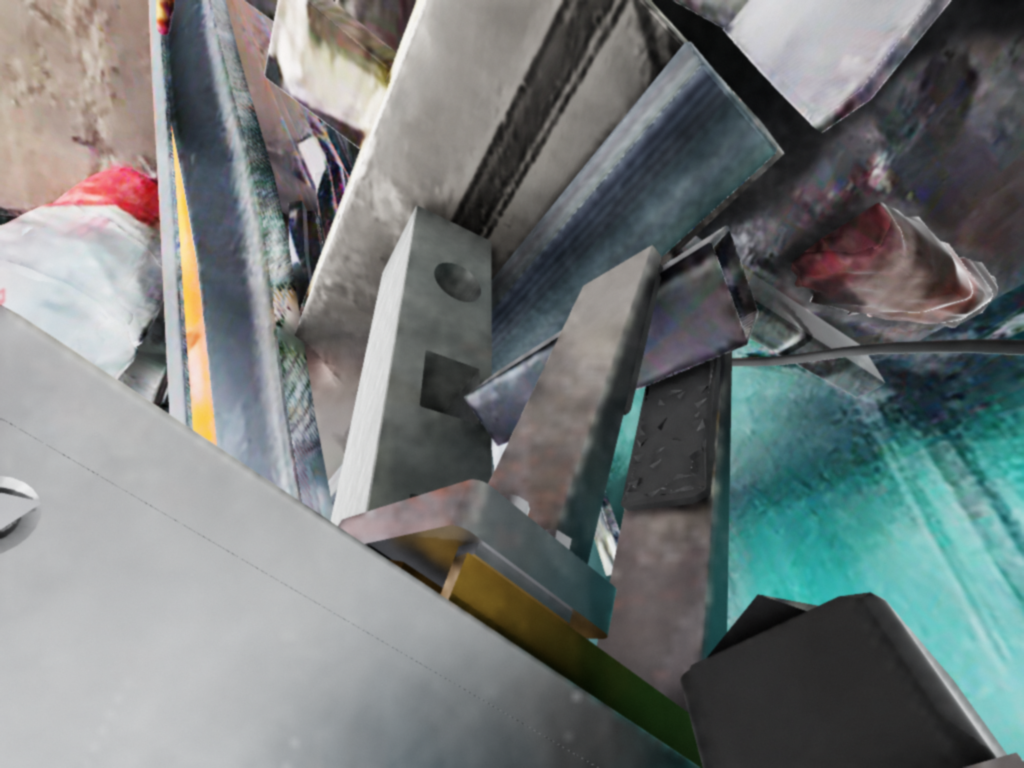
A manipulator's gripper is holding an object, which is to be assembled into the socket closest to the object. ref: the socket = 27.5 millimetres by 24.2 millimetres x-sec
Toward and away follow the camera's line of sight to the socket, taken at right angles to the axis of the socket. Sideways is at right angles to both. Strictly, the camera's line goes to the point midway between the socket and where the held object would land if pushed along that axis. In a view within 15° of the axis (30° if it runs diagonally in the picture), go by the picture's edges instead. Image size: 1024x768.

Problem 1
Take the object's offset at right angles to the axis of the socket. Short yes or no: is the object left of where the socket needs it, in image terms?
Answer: No

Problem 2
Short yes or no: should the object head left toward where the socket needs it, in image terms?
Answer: Yes

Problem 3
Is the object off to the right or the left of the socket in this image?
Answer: The right

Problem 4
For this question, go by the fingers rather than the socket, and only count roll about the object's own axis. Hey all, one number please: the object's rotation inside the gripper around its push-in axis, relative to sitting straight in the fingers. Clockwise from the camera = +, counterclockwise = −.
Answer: 21.0°

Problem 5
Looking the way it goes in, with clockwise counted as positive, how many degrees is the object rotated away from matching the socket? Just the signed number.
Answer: +38.6

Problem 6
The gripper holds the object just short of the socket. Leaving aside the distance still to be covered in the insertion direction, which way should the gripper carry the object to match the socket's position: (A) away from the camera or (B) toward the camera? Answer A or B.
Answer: A

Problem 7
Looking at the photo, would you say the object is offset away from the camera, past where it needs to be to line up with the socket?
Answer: No

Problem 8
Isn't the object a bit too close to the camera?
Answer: Yes

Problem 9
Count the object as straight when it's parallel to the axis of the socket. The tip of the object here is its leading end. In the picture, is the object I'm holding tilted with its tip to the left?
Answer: Yes
